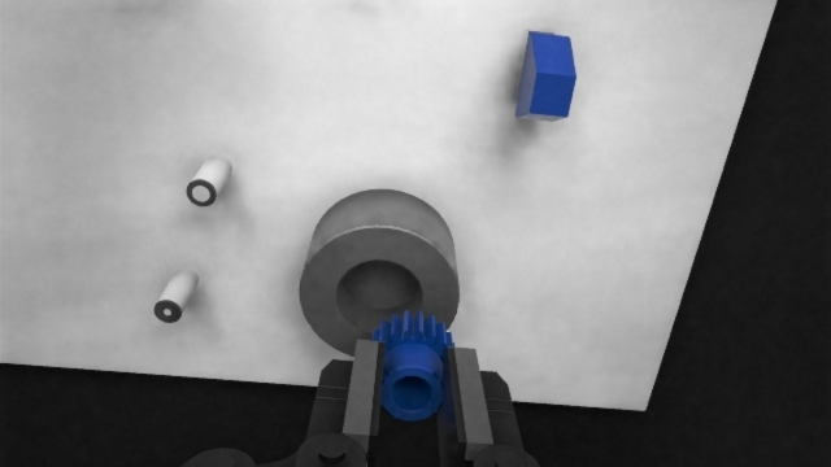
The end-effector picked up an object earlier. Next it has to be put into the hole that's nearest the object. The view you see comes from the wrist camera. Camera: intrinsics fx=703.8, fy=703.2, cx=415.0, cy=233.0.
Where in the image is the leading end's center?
(411, 348)
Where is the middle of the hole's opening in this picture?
(379, 297)
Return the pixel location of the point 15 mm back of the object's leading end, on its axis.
(411, 380)
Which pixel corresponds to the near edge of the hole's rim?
(380, 259)
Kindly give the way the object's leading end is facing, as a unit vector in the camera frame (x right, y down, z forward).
[-0.01, -0.36, 0.93]
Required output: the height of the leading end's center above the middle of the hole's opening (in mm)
13.1
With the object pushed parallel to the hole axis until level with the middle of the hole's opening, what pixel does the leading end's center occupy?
(411, 320)
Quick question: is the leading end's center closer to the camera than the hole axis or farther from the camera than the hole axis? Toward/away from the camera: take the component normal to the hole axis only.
farther
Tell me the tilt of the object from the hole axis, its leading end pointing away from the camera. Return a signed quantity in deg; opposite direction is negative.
6.2
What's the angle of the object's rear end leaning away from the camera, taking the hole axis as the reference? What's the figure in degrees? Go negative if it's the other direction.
-6.2
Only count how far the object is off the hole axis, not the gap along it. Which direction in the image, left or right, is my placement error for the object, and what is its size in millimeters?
Right, 9.0 mm
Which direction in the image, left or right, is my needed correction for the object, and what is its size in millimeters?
Left, 9.0 mm
